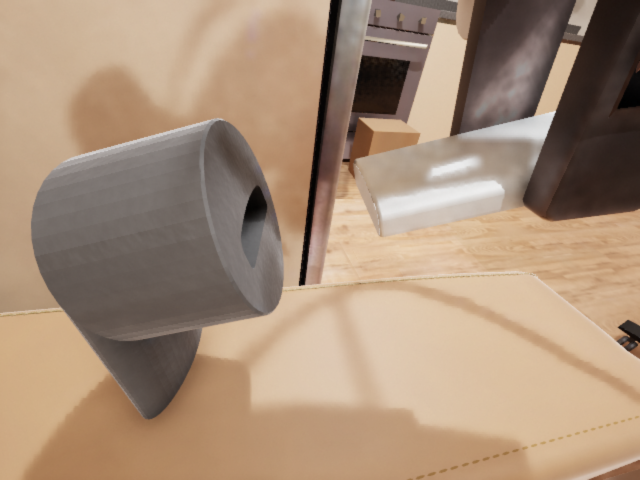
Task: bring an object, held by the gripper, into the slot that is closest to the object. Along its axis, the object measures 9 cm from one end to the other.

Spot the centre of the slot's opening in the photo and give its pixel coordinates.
(255, 218)
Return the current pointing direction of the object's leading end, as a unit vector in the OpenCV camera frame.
[-0.97, 0.22, 0.06]
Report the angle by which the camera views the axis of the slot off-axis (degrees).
73°
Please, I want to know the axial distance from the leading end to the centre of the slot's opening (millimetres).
30.7 mm
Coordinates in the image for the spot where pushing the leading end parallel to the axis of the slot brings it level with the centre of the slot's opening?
(251, 216)
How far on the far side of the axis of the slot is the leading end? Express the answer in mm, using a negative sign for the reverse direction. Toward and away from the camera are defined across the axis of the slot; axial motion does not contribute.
-2.5
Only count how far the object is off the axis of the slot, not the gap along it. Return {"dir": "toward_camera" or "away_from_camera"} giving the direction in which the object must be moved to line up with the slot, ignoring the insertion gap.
{"dir": "away_from_camera"}
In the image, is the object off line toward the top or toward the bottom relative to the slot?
Toward the top
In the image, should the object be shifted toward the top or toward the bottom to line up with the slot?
Toward the bottom
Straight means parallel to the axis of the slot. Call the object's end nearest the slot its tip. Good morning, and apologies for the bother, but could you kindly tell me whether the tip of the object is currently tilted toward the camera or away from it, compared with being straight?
Toward
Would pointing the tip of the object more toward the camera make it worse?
Yes
